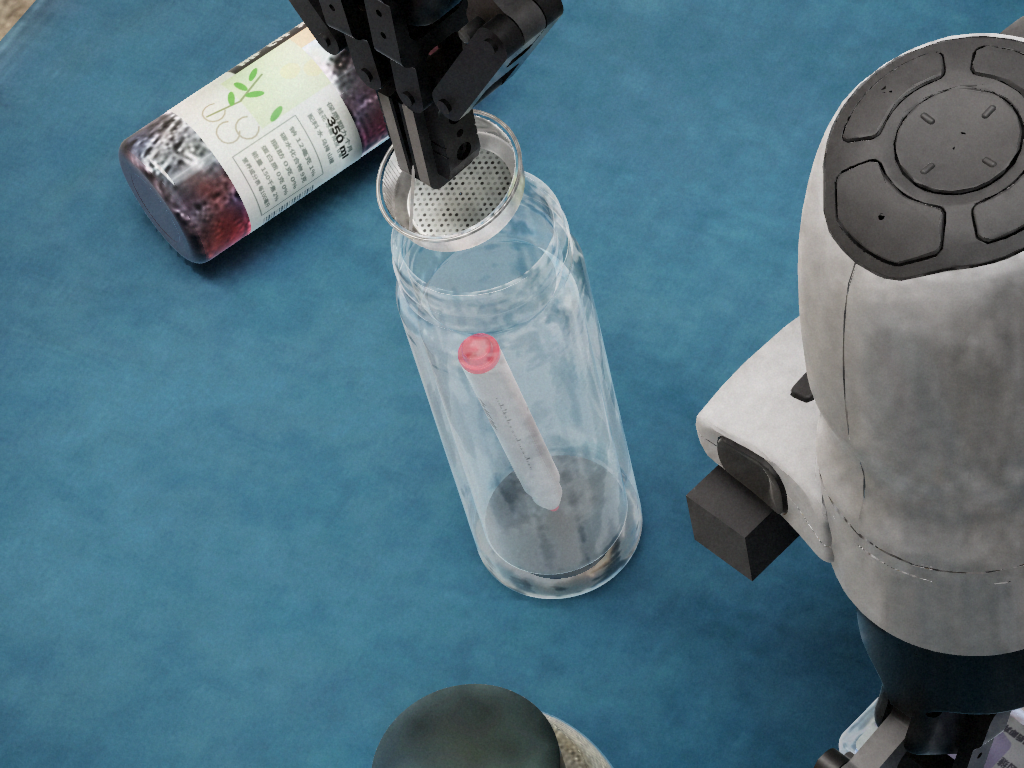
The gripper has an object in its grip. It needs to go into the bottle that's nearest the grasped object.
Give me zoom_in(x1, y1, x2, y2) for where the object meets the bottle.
zoom_in(290, 50, 640, 400)
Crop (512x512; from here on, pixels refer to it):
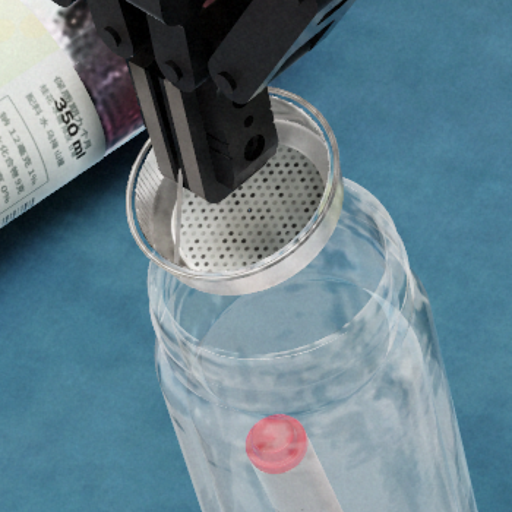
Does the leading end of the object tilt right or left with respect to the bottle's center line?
right
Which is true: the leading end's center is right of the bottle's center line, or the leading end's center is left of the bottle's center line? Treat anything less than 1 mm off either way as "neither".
left
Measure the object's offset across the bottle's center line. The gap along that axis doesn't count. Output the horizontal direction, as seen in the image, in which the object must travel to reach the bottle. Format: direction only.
right
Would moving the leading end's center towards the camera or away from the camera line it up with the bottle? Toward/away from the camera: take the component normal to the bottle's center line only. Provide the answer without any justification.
towards
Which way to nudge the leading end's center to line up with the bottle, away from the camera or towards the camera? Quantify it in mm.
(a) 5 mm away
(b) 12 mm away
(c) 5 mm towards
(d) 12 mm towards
c
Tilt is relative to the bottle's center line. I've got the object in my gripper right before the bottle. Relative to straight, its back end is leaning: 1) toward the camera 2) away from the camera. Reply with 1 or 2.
1
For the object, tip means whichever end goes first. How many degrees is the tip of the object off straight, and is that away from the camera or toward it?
8°, away from the camera
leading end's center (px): (250, 211)
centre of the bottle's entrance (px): (272, 262)
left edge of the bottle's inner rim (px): (160, 293)
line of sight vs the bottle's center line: 42 degrees
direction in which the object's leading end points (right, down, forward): [0.30, 0.43, 0.85]
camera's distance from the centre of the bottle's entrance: 83.8 cm
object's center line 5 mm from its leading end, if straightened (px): (246, 197)
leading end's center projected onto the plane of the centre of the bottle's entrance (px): (261, 249)
